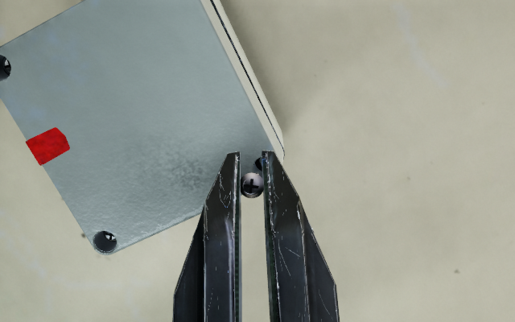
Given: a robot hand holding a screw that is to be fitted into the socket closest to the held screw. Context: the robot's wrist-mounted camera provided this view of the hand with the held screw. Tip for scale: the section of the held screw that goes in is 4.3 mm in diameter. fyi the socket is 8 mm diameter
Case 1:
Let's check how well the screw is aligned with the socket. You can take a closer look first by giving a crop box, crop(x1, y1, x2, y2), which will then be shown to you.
crop(190, 150, 290, 250)
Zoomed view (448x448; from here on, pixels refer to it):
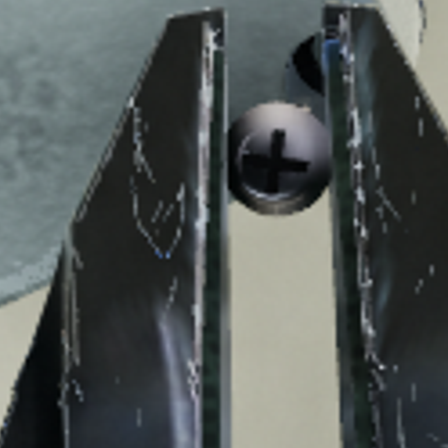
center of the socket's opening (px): (339, 82)
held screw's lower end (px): (294, 131)
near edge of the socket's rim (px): (346, 29)
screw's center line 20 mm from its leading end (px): (278, 156)
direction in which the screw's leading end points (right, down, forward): [0.05, -0.04, 1.00]
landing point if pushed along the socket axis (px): (295, 122)
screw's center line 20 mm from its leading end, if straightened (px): (279, 223)
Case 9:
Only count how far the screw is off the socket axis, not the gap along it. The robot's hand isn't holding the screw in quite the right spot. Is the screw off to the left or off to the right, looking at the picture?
It's off to the left.
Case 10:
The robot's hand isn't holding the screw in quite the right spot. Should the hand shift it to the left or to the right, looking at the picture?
It should shift it to the right.
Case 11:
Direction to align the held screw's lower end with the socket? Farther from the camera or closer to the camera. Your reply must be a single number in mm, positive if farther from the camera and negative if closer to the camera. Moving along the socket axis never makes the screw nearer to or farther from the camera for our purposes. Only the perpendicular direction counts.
-3.6
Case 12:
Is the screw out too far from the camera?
Yes
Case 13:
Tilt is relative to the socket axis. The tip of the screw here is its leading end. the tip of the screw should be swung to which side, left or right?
left
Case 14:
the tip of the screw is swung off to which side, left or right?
right
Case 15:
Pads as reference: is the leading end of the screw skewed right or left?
right
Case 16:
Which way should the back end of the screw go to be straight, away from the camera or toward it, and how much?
Away from the camera, 12.6 degrees.
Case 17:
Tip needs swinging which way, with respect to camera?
Toward the camera.
